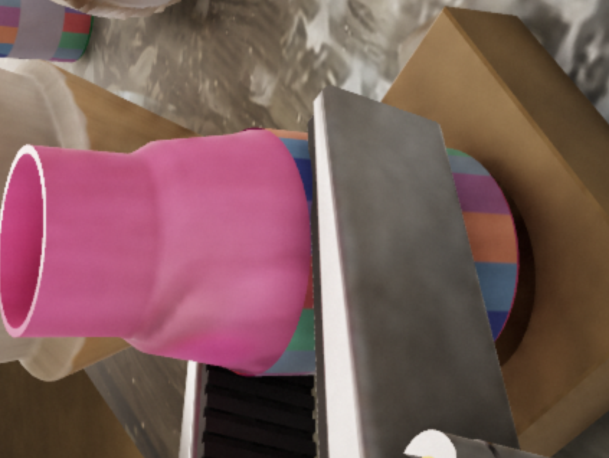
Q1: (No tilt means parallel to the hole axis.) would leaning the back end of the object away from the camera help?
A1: no
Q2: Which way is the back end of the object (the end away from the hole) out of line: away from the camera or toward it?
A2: Away from the camera
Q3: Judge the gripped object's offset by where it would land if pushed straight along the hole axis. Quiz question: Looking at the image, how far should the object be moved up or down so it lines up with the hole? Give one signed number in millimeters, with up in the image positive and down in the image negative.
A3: -1.8 mm
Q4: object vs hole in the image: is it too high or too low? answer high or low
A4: high
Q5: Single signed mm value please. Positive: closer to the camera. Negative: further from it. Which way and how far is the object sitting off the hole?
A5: 3.7
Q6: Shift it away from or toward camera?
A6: Away
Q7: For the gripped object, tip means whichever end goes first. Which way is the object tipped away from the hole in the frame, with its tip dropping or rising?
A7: dropping
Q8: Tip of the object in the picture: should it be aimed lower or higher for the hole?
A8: higher
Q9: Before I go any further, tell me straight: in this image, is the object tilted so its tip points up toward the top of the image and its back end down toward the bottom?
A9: No
